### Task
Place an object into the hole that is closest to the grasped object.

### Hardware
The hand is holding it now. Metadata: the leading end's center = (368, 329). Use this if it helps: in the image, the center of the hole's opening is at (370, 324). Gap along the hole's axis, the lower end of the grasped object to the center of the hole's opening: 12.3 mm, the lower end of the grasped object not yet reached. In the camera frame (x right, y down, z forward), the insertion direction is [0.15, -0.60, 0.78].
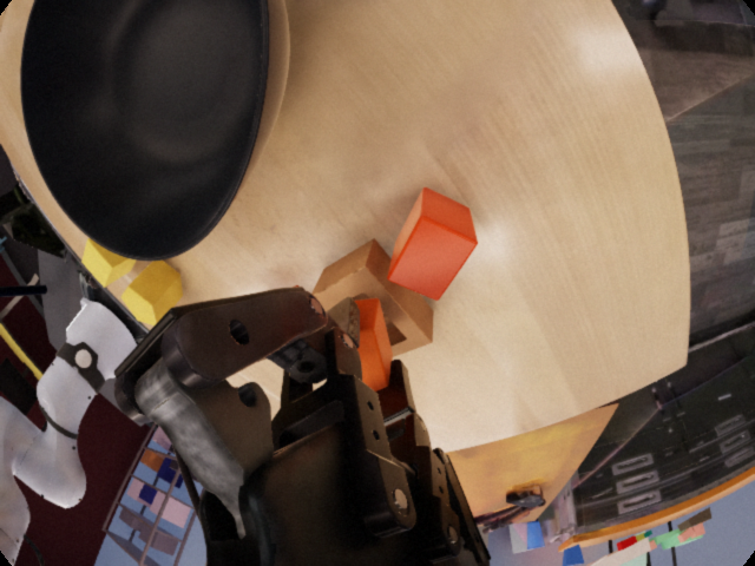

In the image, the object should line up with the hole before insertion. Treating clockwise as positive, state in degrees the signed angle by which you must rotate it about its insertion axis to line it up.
-24°
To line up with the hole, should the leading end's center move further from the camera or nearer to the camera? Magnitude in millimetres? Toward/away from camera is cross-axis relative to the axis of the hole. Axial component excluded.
further, 8.5 mm
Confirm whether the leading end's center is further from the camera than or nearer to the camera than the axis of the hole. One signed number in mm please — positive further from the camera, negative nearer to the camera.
-8.5
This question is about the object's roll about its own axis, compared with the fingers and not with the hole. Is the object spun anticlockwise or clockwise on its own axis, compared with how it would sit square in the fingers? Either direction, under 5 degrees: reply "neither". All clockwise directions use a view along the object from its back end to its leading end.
clockwise
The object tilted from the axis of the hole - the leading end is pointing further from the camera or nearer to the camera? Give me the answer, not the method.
further
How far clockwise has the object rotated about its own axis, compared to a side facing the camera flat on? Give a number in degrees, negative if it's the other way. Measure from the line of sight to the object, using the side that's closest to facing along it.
-23
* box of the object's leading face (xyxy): [341, 295, 393, 359]
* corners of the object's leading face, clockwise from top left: (341, 301), (379, 295), (393, 355), (359, 359)
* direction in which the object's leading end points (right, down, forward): [0.10, -0.44, 0.89]
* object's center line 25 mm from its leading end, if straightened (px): (359, 367)
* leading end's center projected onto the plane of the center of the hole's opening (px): (372, 313)
